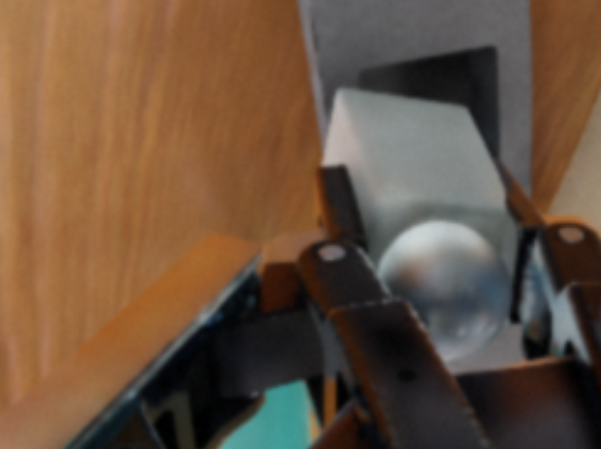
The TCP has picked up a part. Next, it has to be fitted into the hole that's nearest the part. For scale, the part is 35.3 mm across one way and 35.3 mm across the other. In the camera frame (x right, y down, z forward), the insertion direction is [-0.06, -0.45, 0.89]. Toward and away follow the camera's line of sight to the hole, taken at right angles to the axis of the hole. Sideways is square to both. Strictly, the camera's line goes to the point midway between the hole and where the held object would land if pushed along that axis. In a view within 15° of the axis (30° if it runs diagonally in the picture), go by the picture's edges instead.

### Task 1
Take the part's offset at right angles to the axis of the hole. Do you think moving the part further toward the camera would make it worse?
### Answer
No
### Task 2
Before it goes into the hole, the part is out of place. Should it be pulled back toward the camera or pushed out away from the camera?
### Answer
Pulled back
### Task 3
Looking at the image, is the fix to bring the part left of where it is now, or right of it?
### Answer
The fix is to bring it right.
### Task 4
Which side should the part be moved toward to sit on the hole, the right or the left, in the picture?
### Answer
right
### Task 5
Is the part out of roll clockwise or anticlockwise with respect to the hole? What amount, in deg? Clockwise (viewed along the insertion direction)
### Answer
Clockwise, 19 deg
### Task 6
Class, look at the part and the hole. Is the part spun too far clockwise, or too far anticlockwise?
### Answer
clockwise
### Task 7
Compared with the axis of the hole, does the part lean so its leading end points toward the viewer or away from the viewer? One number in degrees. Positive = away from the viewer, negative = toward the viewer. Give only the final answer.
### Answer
10
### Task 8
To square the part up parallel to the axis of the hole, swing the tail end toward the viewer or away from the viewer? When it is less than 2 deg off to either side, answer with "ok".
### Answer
Away
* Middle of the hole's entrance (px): (433, 119)
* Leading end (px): (389, 158)
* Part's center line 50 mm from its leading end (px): (426, 250)
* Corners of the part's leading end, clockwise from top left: (336, 85), (468, 105), (437, 225), (312, 209)
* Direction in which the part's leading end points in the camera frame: [0.01, -0.29, 0.96]
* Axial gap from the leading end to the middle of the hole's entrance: 4.8 mm
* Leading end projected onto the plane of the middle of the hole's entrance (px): (386, 149)
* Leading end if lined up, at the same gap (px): (438, 128)
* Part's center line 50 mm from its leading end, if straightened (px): (437, 283)
